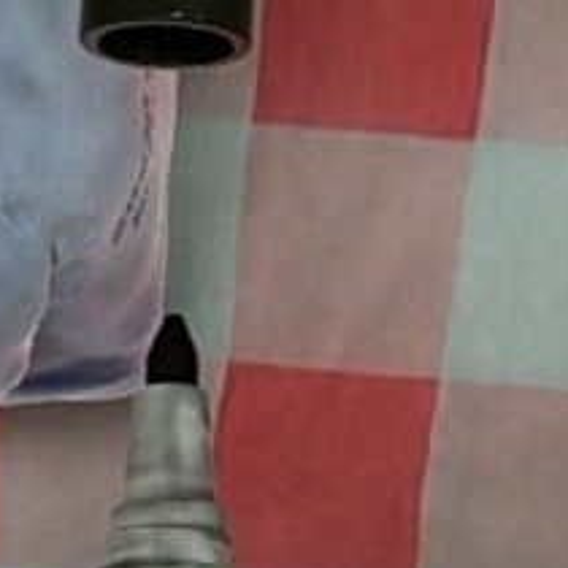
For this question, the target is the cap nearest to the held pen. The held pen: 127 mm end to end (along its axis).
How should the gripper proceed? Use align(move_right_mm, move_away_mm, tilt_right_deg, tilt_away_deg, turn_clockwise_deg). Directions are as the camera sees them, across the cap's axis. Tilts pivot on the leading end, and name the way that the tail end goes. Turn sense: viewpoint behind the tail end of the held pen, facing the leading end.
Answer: align(-2.0, -0.4, -1, 13, 0)
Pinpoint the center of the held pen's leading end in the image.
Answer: (173, 316)
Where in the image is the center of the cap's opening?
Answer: (165, 46)
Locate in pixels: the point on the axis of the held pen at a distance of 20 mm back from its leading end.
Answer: (168, 522)
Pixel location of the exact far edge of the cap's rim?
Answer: (164, 65)
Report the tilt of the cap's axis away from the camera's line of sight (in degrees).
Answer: 75.0°
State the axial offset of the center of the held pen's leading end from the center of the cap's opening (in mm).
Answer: 24 mm
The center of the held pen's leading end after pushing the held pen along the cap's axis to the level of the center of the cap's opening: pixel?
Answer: (186, 48)
